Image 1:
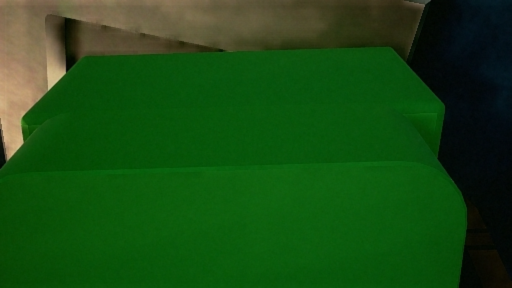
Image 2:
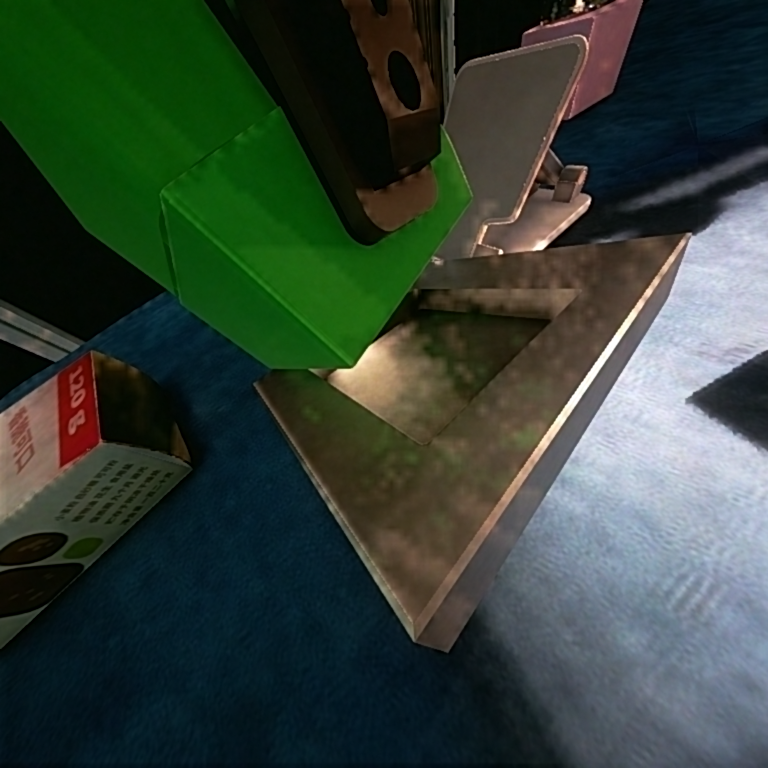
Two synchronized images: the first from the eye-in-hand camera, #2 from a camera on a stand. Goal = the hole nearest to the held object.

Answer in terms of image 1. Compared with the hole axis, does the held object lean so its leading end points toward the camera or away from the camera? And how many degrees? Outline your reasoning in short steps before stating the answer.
If it were straight, the held object would be seen about 42° from end-on
It's seen about 27° from end-on
Its back end leans 42 - 27 = 15° toward the camera, so its leading end points away from the camera
=> away, 15 degrees
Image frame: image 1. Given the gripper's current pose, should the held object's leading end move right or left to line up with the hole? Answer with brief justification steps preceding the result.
Leading end at (235, 183), hole at (171, 149)
Gap along the axis ≈ 15.1 mm
Pushed straight in, it lands at (247, 145)
Its miss has a component of 68.8 px right
Scale that way ≈ 3.95 px/mm
Offset = 68.8 / 3.95 = 17.4 mm
=> left
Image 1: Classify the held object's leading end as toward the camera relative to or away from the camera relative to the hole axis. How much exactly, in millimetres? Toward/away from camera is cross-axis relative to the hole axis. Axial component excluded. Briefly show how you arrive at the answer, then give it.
Image 1: leading end at (235, 183), hole at (171, 149)
Image 2: leading end at (354, 300), hole at (417, 334)
Let g be the gap along the axis, d the offset away from image 1's camera, and s the offset to the right in image 1
s ≈ 17.4 mm
In image 1 it looks 0.8 mm out along the axis: 0.66 g + 0.75 d - 0.07 s = 0.8
In image 2 it looks -17.2 mm across the axis (right is positive): 0.9 d - 0.44 s = -17.2
Solving: g = 15.1 mm, d = -10.6 mm
=> toward, 10.6 mm
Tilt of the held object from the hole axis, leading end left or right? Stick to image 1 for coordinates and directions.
left
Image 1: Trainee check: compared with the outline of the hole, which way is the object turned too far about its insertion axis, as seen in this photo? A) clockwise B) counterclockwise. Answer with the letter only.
B
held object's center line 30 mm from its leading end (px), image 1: (232, 259)
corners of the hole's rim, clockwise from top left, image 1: (32, 10), (328, 70), (282, 260), (54, 209)
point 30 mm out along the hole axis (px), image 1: (132, 231)
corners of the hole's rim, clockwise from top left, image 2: (303, 365), (410, 288), (583, 288), (435, 455)
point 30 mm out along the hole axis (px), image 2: (386, 237)
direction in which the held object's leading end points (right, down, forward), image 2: [0.61, 0.59, 0.53]
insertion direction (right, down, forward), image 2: [0.36, 0.73, 0.59]
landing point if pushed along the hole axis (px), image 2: (370, 336)
